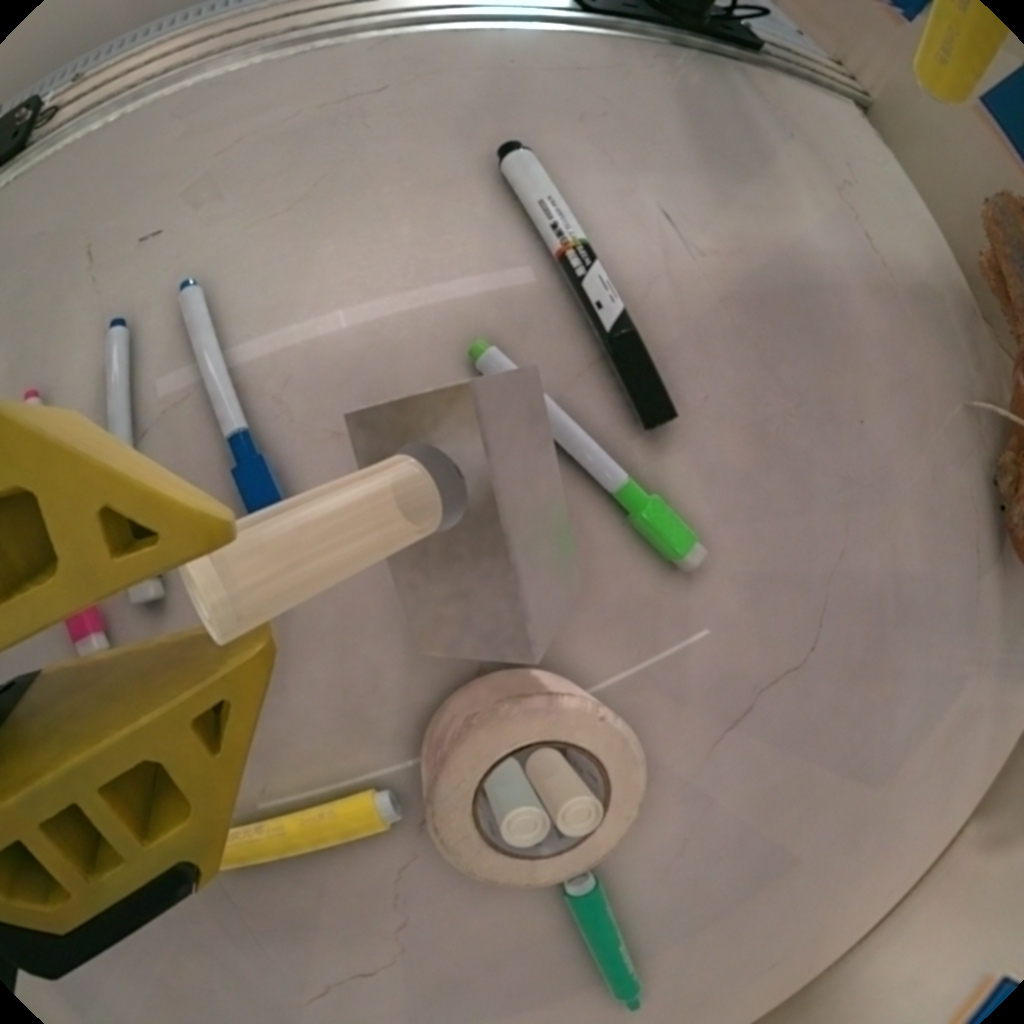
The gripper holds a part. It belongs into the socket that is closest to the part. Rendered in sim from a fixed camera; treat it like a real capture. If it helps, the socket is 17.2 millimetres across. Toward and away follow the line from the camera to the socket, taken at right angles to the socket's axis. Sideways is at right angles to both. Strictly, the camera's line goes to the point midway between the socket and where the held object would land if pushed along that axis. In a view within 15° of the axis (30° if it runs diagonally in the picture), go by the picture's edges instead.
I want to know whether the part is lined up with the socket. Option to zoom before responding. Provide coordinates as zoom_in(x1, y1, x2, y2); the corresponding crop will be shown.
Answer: zoom_in(120, 310, 590, 780)
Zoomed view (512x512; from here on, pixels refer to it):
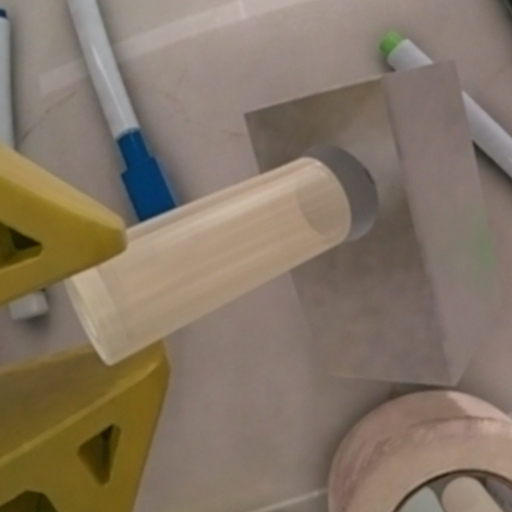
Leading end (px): (318, 202)
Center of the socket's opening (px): (332, 194)
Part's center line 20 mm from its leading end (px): (214, 250)
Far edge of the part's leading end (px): (298, 215)
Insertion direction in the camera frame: [0.39, -0.35, 0.85]
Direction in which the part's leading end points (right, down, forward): [0.62, -0.36, 0.70]
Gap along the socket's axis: 4 mm
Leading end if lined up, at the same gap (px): (319, 202)
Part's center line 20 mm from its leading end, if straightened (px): (237, 251)
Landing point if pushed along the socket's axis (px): (332, 194)

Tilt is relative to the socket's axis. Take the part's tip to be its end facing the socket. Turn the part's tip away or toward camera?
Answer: away
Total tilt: 16 deg
